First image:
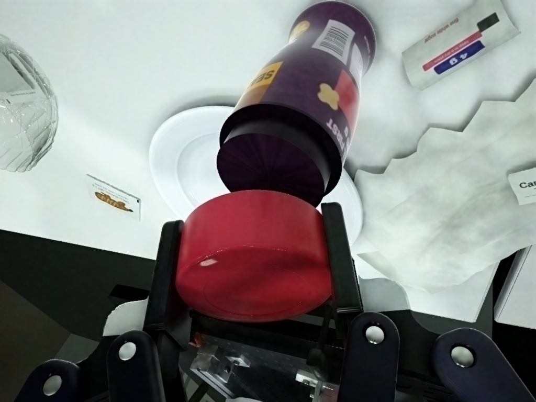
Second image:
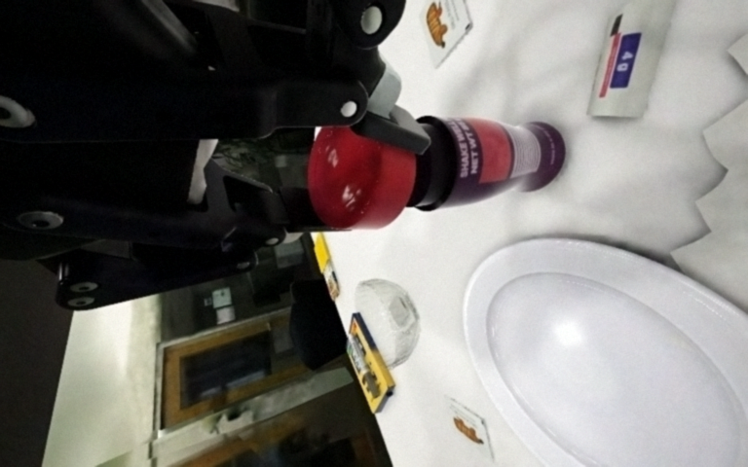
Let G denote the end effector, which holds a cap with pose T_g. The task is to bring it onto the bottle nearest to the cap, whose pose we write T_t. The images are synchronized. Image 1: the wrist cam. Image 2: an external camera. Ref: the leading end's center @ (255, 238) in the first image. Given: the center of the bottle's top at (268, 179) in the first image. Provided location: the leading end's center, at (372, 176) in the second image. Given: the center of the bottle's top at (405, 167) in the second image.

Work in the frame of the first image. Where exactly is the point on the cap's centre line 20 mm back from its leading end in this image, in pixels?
(256, 291)
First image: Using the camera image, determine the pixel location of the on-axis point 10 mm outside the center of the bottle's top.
(259, 198)
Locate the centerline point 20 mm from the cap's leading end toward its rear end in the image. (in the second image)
(337, 169)
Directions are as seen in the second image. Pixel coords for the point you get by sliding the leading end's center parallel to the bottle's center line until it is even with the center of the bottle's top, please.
(412, 173)
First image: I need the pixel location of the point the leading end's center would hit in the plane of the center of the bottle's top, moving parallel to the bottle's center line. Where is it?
(275, 191)
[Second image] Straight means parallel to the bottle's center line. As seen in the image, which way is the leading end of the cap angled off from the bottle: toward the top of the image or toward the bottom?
bottom
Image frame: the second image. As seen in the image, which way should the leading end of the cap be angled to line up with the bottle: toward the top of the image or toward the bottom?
top
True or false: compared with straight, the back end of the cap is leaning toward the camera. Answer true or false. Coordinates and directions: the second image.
true
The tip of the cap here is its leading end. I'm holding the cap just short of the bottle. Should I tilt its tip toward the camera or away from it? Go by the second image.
Toward the camera.
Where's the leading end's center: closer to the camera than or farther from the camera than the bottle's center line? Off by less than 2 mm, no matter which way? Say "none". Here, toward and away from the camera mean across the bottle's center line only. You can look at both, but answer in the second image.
Closer
